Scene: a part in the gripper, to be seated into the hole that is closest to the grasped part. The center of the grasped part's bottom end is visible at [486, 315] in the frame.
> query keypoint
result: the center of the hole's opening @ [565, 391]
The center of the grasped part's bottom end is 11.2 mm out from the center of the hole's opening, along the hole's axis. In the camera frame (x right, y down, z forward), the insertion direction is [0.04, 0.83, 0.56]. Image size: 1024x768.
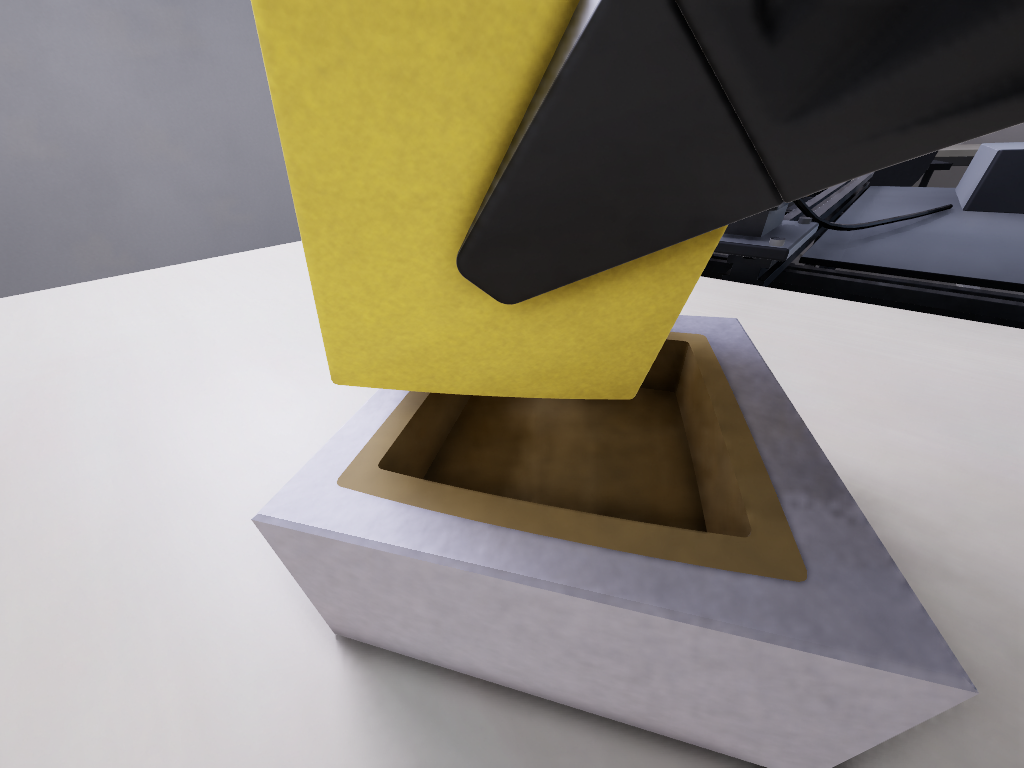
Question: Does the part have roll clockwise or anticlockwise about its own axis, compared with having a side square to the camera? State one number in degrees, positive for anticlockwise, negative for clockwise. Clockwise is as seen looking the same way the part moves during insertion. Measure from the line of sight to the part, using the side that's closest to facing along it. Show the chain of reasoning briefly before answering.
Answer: Across its leading end, its midline runs from [362, 304] to [596, 325]
Square to the camera, that would run from [366, 297] to [600, 332]
So it's rolled about 7° anticlockwise
Answer: +7
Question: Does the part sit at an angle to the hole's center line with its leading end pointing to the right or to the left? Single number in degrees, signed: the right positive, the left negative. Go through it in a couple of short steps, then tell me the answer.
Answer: Leading end at [486, 315]
50 mm back along its center line: [521, 57]
If it were straight, that would be at [464, 57]
The difference has a component of 58.5 px to the right
At about 5.71 px/mm, that's 58.5 / 5.71 = 10.2 mm
Its upper end leans asin(10.2 / 50) = 12° that way, so its leading end points to the left
Answer: -12
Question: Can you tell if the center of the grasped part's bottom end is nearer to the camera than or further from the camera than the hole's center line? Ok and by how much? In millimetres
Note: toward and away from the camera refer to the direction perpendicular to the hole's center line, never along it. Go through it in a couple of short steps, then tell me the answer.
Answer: Leading end at [486, 315], hole at [565, 391]
Gap along the axis ≈ 11.2 mm
Pushed straight in, it lands at [490, 353]
Its miss has a component of 40.1 px further from the camera
Scale that way ≈ 2.08 px/mm
Offset = 40.1 / 2.08 = 19.3 mm
Answer: 19.3 mm further
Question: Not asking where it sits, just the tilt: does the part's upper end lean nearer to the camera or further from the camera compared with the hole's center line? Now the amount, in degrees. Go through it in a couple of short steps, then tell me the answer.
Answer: If it were straight, the part would be seen about 67° from end-on
It's seen about 60° from end-on
Its upper end leans 67 - 60 = 7° nearer to the camera, so its leading end points further from the camera
Answer: 7° nearer
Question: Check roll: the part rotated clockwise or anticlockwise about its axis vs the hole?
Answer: Anticlockwise
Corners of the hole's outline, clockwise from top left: [480, 325], [690, 340], [760, 544], [368, 472]
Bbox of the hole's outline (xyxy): [368, 325, 760, 544]
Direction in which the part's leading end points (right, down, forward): [-0.16, 0.74, 0.65]
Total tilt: 14°
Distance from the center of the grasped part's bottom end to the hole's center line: 26.8 mm
